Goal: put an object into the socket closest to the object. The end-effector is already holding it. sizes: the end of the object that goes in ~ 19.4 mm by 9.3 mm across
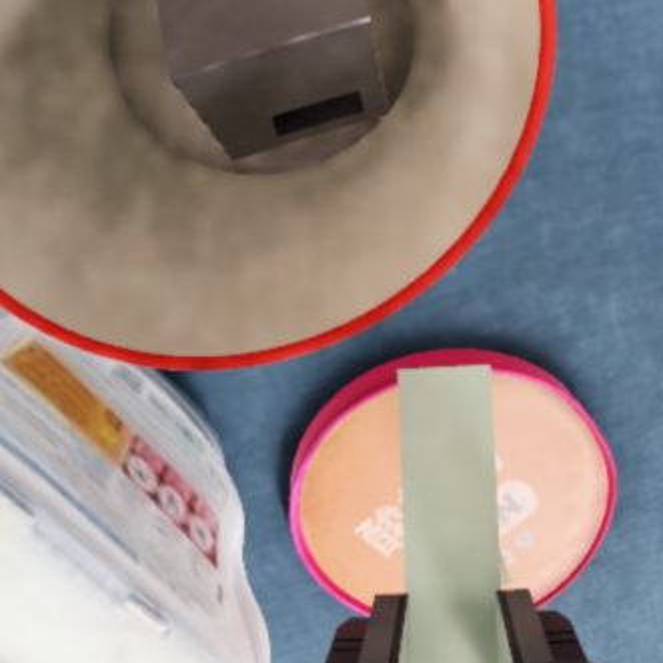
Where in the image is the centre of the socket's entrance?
(316, 114)

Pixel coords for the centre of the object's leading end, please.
(444, 371)

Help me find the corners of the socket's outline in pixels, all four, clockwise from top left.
(266, 118), (359, 90), (364, 111), (276, 137)

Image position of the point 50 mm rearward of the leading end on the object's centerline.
(454, 607)

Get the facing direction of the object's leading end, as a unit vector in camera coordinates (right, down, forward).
[-0.04, -1.00, 0.09]

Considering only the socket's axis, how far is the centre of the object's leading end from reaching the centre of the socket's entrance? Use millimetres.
66.2 mm

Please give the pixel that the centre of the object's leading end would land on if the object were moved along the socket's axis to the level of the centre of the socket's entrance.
(368, 98)

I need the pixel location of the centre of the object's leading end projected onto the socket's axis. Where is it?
(389, 387)

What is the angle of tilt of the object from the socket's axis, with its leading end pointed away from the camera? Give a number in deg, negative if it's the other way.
6.8

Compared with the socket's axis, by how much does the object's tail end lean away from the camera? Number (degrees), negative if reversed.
-6.8

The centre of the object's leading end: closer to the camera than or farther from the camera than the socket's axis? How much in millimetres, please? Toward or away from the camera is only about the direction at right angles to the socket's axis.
closer, 0.7 mm

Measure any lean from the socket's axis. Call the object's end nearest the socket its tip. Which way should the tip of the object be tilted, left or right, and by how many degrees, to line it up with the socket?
Left, 12.9 degrees

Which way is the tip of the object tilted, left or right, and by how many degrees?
Right, 12.9 degrees

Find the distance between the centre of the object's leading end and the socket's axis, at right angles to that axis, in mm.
12.3 mm

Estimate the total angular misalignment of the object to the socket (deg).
14.5°
